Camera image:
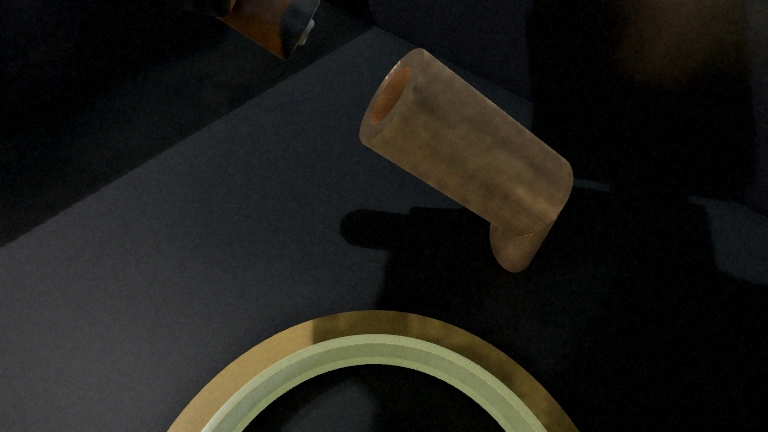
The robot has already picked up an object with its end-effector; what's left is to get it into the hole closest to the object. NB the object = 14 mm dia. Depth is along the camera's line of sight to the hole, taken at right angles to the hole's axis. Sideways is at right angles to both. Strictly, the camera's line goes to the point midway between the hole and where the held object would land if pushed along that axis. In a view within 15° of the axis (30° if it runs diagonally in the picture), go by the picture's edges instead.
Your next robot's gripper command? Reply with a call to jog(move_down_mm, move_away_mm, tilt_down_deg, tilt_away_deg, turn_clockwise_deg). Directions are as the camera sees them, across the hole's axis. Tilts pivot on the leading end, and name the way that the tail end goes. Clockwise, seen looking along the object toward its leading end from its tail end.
jog(0.8, 1.5, -1, -2, 0)
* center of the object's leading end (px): (308, 34)
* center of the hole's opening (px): (389, 95)
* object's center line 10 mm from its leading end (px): (263, 4)
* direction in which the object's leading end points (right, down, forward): [0.82, 0.44, 0.36]
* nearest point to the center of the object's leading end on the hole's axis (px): (306, 38)
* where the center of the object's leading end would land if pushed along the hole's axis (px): (393, 93)
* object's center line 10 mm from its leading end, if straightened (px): (263, 3)
